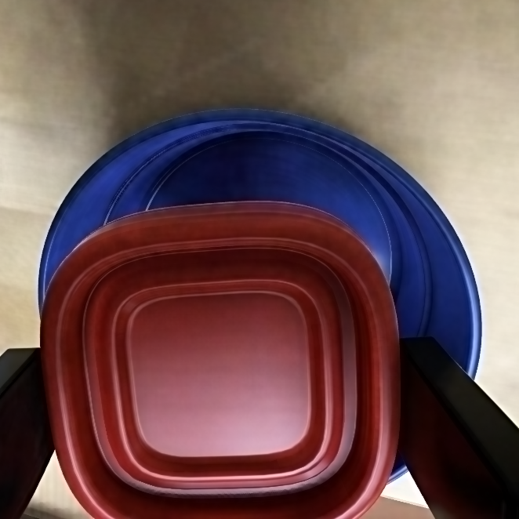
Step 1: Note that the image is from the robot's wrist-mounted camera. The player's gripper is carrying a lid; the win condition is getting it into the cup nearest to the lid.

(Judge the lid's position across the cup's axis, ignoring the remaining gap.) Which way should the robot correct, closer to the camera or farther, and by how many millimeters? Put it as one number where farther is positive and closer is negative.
+1 mm
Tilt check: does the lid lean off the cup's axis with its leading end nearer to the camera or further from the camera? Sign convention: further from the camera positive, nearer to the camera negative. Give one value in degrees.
9
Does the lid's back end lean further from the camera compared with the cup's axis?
No
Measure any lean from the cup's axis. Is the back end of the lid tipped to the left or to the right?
right
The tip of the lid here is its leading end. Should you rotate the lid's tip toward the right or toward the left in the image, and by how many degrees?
Toward the right, 7°
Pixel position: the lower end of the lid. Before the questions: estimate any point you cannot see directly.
[227, 369]
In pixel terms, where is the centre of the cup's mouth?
[237, 336]
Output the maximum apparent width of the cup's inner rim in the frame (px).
432 px
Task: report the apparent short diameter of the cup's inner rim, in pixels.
374 px
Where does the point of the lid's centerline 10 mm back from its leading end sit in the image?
[225, 396]
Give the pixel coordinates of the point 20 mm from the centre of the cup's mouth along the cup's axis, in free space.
[221, 389]
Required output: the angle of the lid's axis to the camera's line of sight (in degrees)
28°
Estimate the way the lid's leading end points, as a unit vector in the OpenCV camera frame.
[0.05, -0.16, 0.99]
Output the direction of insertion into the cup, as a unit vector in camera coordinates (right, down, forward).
[0.20, -0.27, 0.94]
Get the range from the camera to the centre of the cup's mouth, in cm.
11.0 cm
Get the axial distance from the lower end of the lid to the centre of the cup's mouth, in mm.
15 mm
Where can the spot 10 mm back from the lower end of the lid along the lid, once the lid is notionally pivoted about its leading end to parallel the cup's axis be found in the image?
[217, 401]
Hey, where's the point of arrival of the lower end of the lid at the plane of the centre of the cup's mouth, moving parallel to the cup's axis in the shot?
[238, 332]
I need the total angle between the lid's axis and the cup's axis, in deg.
11°
